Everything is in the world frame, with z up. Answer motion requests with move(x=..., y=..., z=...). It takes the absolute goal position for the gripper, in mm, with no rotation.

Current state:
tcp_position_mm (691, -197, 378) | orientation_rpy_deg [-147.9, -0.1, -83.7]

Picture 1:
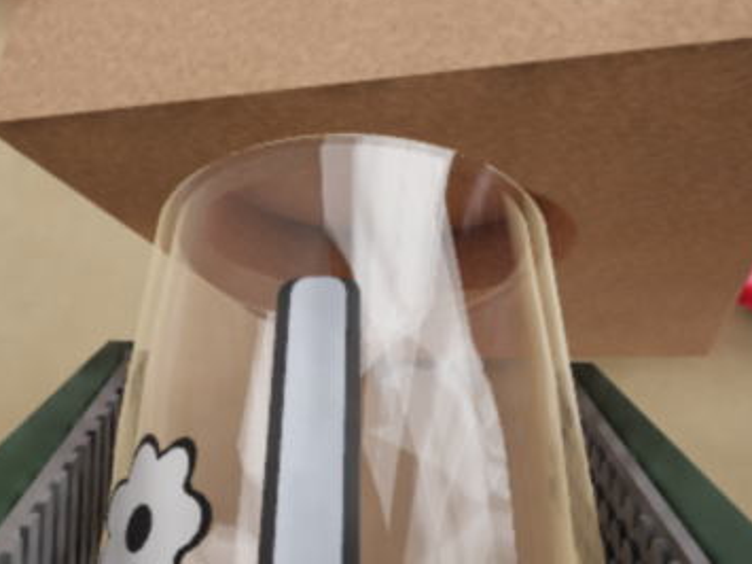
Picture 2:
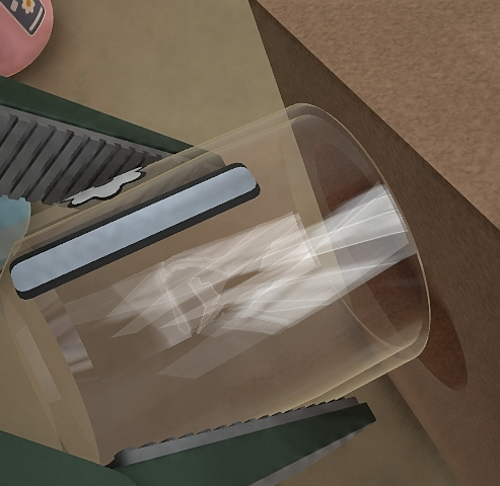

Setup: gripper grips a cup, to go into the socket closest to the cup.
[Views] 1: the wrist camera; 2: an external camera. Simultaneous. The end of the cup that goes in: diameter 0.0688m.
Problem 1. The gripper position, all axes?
(691, -197, 378)

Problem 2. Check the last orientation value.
[-147.9, -0.1, -83.7]
